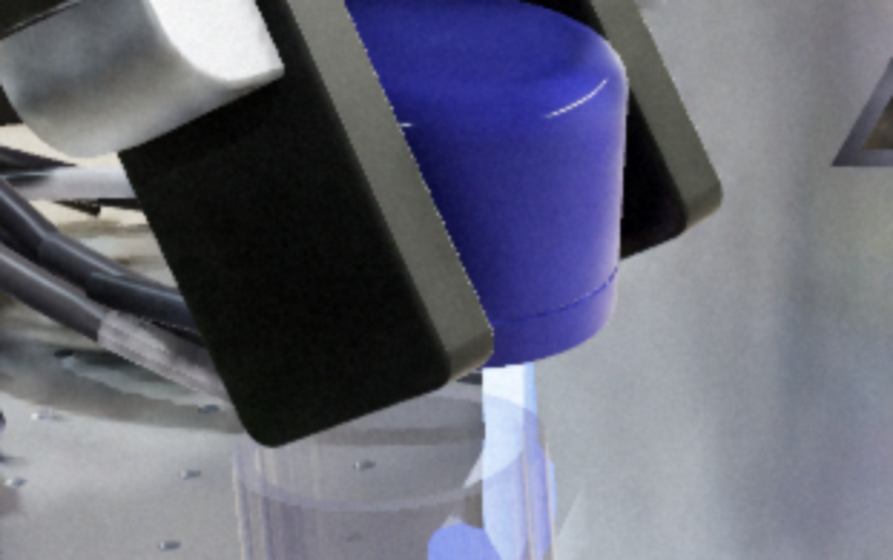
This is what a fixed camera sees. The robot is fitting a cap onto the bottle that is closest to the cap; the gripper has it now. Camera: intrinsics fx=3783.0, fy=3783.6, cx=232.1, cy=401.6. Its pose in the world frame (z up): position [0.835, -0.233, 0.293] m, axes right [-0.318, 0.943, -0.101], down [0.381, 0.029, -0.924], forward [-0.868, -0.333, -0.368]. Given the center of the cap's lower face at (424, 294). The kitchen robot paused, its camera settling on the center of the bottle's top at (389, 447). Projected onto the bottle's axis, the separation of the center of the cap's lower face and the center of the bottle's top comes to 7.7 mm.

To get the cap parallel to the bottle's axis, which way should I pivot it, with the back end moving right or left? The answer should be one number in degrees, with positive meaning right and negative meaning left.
-7

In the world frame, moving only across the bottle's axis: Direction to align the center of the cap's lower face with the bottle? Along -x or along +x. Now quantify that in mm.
13.7 mm +x

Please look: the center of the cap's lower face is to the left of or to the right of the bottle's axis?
right

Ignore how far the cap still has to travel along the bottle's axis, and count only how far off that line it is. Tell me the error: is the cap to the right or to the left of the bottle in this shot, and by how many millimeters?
To the right, 4.0 millimeters

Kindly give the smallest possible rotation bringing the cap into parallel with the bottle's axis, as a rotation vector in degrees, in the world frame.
[8, -1, 0]

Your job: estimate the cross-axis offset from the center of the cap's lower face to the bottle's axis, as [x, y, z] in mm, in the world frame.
[13.7, 0.3, 0.0]

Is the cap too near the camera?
No

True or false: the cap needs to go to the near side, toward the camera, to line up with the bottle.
True

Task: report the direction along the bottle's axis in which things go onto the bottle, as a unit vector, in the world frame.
[0.00, 0.00, -1.00]

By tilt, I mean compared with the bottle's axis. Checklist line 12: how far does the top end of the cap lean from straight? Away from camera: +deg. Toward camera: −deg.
-3°

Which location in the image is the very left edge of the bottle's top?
(229, 461)

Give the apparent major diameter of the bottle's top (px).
319

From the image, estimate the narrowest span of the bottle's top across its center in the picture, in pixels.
122

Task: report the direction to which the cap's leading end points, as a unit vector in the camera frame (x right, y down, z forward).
[-0.03, 0.91, 0.42]

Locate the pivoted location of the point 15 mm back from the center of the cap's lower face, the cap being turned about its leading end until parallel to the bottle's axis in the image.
(409, 120)

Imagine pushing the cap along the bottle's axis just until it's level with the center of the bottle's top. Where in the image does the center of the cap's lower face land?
(432, 382)

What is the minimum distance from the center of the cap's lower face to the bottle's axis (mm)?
13.7
